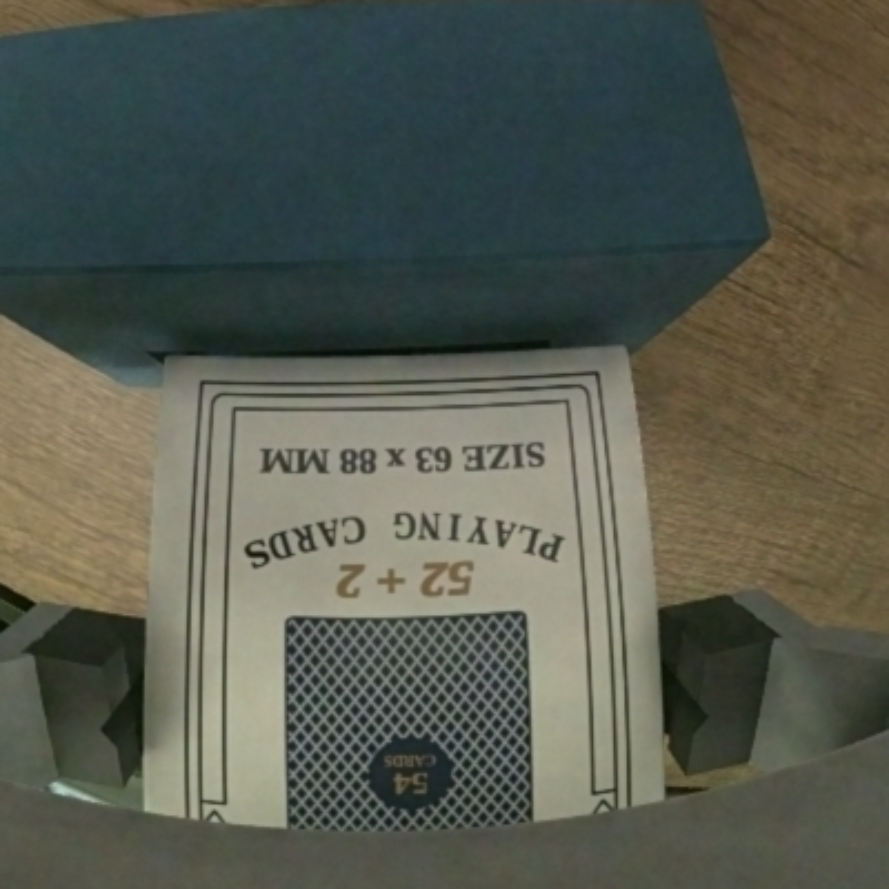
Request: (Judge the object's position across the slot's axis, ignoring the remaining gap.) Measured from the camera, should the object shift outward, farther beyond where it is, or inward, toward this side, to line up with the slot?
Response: Outward
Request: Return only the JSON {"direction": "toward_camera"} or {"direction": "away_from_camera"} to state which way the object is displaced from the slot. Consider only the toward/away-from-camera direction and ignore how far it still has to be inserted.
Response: {"direction": "toward_camera"}
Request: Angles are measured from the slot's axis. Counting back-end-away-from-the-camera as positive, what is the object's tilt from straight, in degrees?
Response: -6 degrees
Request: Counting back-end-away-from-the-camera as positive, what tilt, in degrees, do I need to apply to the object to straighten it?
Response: 6 degrees
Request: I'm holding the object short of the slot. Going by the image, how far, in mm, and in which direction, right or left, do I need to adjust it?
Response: 5.1 mm, left
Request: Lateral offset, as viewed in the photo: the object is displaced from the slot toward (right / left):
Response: Right
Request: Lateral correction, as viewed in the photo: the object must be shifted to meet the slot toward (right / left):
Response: Left
